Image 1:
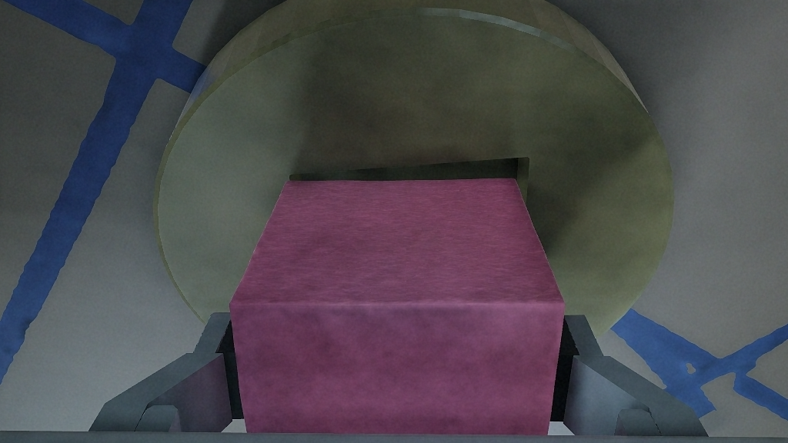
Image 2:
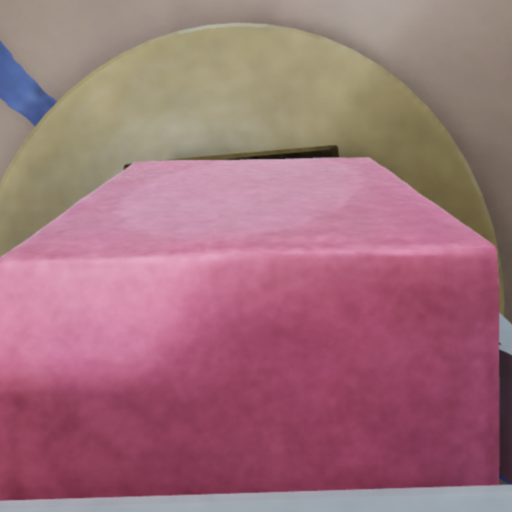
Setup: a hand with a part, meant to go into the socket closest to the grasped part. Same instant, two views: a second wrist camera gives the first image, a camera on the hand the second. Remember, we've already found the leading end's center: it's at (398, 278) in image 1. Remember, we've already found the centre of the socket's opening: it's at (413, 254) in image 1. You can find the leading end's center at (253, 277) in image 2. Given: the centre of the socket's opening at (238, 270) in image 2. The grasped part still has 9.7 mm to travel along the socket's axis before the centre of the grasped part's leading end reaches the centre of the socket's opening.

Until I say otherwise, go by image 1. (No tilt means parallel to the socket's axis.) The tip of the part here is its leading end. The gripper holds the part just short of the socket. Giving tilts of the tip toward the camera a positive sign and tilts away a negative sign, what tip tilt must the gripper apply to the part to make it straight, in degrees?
+15°

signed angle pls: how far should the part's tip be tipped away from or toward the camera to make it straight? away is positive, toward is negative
-15°

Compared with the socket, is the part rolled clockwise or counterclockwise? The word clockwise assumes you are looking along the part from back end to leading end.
Clockwise
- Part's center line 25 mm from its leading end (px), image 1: (398, 333)
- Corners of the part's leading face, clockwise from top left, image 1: (281, 177), (515, 177), (500, 366), (297, 366)
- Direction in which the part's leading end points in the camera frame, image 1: [0.01, -0.44, 0.90]
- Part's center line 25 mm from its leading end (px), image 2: (252, 338)
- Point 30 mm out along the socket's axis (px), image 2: (229, 296)
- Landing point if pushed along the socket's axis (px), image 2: (253, 271)
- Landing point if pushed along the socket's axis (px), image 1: (398, 253)
